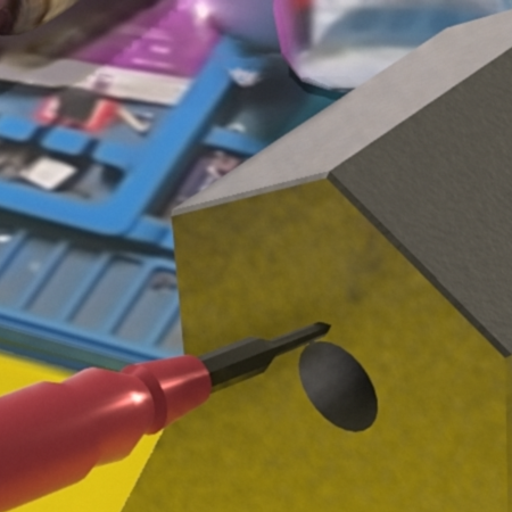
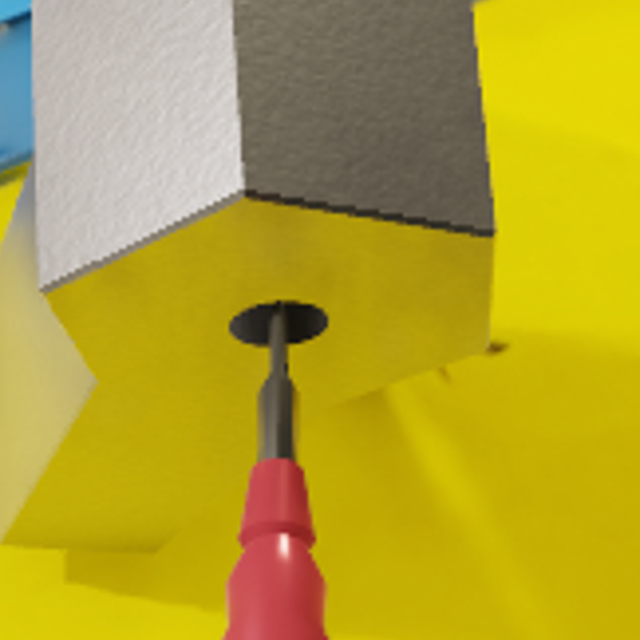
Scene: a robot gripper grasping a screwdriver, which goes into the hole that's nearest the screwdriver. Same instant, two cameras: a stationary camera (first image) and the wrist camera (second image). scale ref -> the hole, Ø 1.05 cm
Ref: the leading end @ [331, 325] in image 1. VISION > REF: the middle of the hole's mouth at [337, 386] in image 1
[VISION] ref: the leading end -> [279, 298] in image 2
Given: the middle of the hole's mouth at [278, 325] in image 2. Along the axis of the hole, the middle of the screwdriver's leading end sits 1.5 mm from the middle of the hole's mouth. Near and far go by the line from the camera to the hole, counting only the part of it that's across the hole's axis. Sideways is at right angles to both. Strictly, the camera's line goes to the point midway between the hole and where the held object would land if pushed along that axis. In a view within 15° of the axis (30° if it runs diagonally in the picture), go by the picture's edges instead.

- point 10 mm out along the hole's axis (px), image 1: [274, 433]
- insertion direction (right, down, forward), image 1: [0.65, -0.50, 0.58]
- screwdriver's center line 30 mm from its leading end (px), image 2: [276, 569]
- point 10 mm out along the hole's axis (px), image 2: [284, 414]
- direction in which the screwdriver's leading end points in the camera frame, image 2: [0.02, -0.91, 0.41]
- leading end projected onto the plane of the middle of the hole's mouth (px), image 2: [278, 283]
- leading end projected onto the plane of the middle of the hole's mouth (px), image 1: [341, 318]
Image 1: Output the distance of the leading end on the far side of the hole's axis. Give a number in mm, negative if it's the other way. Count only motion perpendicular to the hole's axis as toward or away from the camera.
-7.2
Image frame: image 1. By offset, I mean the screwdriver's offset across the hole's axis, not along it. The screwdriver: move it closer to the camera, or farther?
Farther
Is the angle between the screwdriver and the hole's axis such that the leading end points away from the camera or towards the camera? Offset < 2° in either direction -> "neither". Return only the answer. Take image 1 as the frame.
away
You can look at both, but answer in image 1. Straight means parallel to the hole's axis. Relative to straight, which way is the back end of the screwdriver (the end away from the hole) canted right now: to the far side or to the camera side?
Camera side
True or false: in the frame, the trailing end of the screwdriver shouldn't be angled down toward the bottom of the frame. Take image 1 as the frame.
False
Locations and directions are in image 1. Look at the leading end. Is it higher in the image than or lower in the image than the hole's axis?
higher
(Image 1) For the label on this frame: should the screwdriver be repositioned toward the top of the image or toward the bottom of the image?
Bottom
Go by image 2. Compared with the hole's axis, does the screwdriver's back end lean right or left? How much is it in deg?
left, 4°
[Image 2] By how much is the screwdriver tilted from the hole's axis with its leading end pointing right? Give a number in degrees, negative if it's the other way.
4
